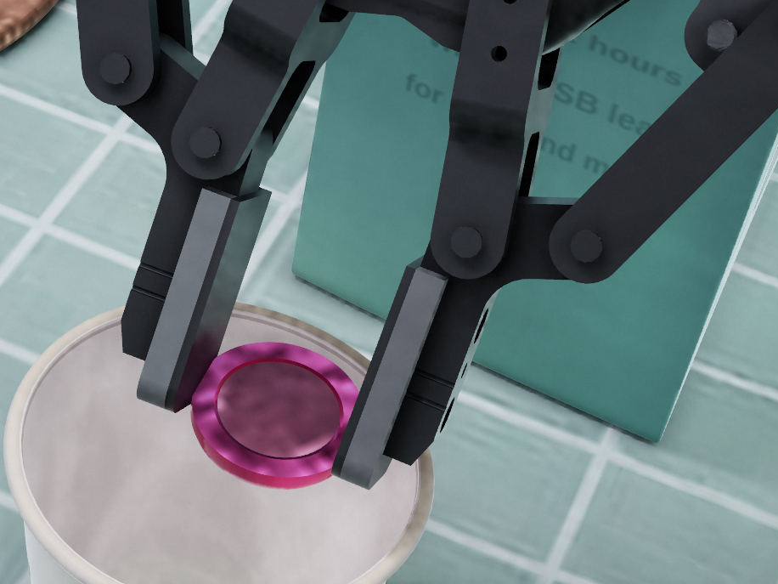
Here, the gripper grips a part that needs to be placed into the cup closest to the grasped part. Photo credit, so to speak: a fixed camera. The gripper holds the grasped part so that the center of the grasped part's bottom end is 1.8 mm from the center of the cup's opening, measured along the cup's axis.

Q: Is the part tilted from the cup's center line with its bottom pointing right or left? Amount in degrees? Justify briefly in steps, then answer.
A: Bottom at (274, 430)
10 mm back along its center line: (282, 392)
If it were straight, that would be at (281, 391)
The difference has a component of 1.0 px right
At about 5.96 px/mm, that's 1.0 / 5.96 = 0.2 mm
Its back end leans asin(0.2 / 10) = 1° that way, so its bottom points left
Answer: 1° left
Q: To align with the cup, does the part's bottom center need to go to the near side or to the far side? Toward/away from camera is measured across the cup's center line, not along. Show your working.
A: Bottom at (274, 430), cup at (223, 445)
Gap along the axis ≈ 1.8 mm
Pushed straight in, it lands at (273, 437)
Its miss has a component of 15.6 px to the far side
Scale that way ≈ 4.39 px/mm
Offset = 15.6 / 4.39 = 3.6 mm
Answer: Near side
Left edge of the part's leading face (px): (193, 416)
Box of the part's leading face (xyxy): [192, 369, 354, 495]
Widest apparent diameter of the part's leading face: 164 px
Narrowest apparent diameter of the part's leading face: 123 px
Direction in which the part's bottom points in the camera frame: [-0.18, 0.70, 0.69]
